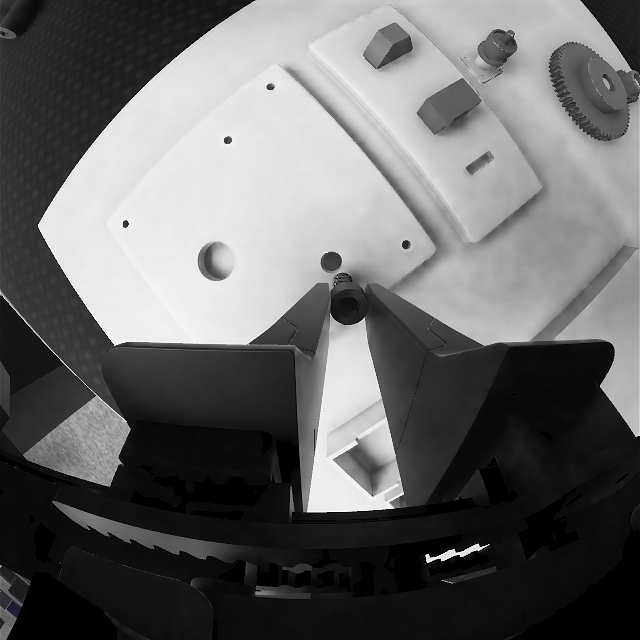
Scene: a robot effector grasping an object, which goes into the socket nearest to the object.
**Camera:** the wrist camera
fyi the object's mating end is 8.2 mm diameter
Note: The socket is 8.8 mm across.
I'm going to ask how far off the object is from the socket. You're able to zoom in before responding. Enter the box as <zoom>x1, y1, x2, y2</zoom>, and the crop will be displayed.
<zoom>290, 230, 390, 330</zoom>
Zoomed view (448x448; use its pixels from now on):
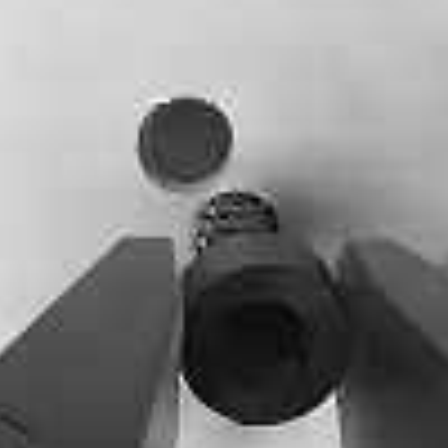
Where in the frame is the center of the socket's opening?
[187, 145]
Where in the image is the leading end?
[234, 232]
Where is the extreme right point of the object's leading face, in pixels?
[280, 232]
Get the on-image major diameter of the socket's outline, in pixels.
98
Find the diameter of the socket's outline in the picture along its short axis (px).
96
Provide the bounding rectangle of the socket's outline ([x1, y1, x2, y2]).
[138, 96, 235, 193]
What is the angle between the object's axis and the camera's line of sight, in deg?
18
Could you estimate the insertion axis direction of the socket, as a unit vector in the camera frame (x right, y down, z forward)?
[0.03, -0.25, 0.97]
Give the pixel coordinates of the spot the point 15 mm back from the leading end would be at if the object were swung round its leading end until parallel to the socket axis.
[242, 257]
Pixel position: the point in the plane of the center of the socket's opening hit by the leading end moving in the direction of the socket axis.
[233, 230]
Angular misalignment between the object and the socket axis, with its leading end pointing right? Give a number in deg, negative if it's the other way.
-3
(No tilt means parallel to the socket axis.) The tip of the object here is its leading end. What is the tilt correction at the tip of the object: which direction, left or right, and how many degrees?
Right, 3°
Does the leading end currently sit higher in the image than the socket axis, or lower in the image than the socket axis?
Lower
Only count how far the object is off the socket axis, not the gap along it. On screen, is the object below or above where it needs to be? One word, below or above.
below
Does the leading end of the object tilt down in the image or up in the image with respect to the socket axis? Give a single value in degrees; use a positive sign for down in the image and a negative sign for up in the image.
-10
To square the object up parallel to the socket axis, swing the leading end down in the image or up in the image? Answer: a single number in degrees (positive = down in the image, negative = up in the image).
+10
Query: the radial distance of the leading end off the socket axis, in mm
8.9
